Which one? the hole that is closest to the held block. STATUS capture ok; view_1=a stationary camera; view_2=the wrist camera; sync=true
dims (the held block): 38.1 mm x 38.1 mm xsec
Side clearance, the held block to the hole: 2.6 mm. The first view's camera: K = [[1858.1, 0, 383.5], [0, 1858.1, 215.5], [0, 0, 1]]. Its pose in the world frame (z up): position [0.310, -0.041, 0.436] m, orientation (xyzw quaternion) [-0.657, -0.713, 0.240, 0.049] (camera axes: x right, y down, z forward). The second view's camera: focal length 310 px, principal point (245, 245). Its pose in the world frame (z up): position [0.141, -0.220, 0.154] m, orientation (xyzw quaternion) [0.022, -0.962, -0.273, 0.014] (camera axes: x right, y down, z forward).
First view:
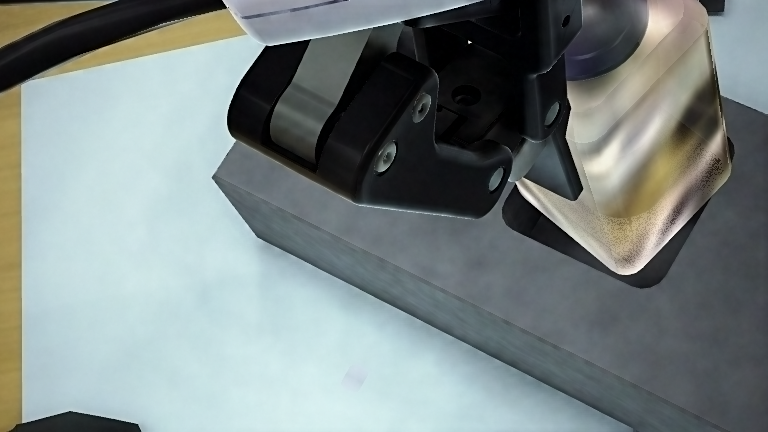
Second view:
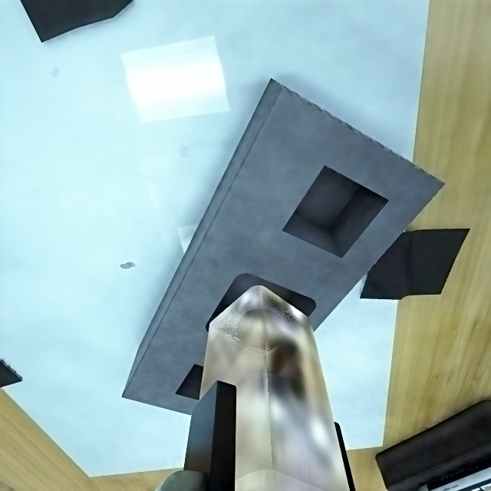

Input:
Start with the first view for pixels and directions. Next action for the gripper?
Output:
Turn the held block 14° anticlockwise, as seen from its tail end. Then guide it straight in.

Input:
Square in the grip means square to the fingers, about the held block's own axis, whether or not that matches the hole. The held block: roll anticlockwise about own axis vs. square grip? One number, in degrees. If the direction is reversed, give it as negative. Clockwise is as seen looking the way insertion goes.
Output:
-12

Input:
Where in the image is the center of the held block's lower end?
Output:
(623, 177)

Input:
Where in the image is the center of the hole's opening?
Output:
(617, 181)

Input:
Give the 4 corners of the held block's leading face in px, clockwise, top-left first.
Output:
(619, 74), (740, 167), (628, 285), (509, 186)

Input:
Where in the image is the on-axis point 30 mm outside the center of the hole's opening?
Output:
(598, 124)

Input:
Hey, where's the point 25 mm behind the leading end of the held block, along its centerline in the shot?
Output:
(610, 131)

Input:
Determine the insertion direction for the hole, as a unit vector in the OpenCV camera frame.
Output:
[0.24, 0.41, 0.88]

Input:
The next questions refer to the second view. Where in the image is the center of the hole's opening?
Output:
(259, 317)

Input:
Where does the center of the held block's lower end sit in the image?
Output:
(259, 322)

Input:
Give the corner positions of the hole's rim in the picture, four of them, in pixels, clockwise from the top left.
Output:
(240, 269), (320, 302), (275, 356), (201, 331)

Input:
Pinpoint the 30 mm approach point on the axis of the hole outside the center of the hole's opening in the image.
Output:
(263, 369)

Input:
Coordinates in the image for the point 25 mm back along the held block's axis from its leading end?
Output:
(261, 367)

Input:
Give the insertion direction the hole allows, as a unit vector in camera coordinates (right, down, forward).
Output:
[-0.02, -0.53, 0.85]

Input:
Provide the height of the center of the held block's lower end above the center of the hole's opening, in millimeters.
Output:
2.1

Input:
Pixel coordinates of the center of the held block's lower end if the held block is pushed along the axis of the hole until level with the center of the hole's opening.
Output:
(259, 319)

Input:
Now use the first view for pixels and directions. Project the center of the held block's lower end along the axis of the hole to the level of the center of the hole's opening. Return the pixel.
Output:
(624, 181)
